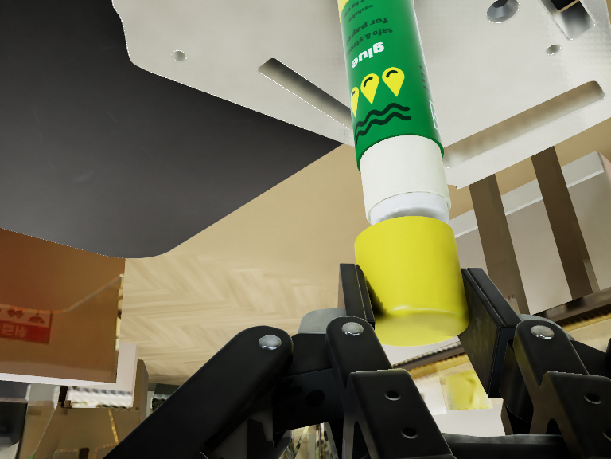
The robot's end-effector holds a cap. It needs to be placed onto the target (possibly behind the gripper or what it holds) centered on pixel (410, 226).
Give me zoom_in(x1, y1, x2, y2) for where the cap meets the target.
zoom_in(310, 150, 500, 340)
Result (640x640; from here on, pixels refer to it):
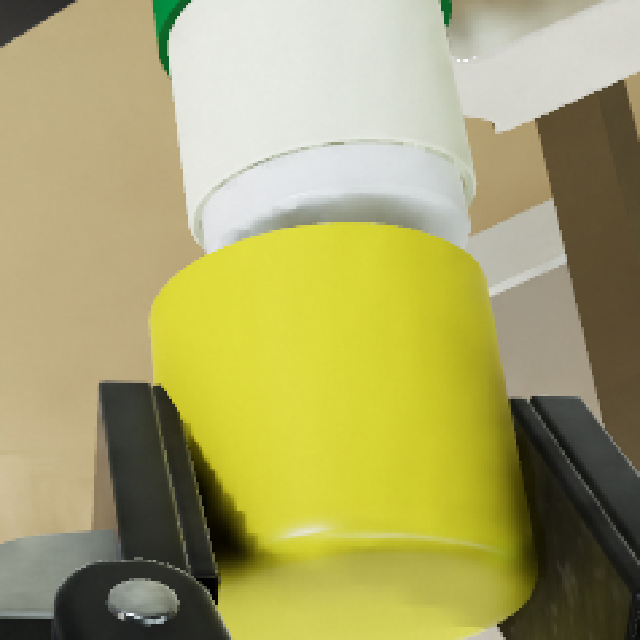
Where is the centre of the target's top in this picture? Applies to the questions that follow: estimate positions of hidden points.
(339,257)
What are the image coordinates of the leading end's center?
(316,309)
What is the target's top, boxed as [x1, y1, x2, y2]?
[209, 194, 471, 312]
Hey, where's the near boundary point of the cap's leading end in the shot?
(301,223)
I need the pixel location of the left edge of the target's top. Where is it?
(208,276)
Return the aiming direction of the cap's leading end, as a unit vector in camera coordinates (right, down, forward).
[-0.02, -0.86, 0.51]
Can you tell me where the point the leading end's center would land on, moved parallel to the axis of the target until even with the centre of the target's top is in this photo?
(309,262)
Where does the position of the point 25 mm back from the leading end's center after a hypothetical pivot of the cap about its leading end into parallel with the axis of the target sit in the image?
(354,566)
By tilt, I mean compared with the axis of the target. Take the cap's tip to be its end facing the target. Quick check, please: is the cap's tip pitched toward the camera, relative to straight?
No
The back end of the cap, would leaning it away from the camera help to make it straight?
Yes
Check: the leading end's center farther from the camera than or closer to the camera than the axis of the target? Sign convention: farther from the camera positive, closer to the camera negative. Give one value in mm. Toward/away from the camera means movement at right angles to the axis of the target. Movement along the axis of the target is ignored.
0
